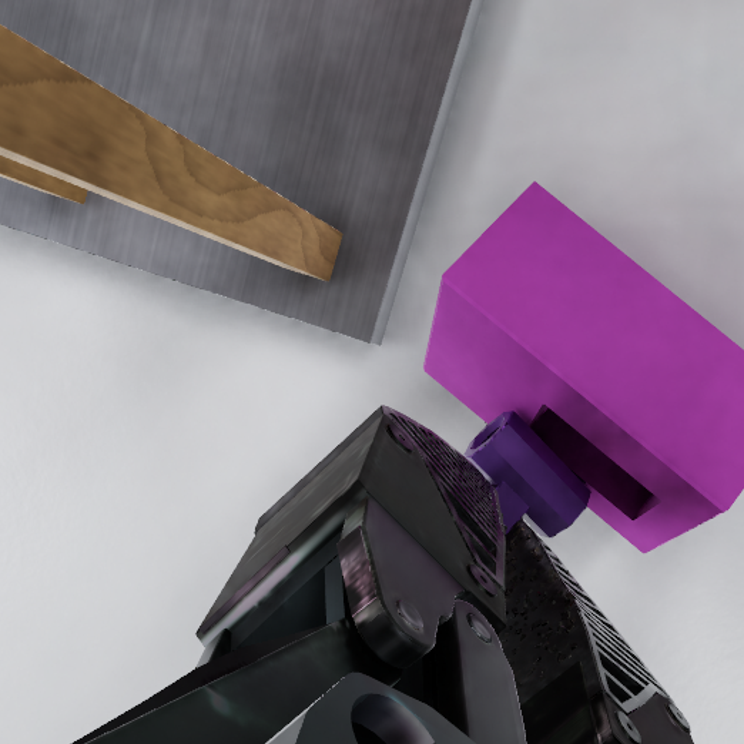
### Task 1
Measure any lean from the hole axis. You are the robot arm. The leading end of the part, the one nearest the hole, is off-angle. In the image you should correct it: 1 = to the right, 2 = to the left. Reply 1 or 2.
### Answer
2
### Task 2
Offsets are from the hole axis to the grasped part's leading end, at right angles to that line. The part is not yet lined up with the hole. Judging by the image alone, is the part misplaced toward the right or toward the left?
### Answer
Toward the left
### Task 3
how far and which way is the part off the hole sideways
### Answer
8.1 mm left
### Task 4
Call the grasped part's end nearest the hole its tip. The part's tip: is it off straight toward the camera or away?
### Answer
Toward, by 5°.
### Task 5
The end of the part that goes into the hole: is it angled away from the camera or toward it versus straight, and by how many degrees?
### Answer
Toward the camera, 5°
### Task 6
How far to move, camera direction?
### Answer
7.3 mm toward the camera.
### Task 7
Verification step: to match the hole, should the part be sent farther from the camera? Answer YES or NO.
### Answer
NO
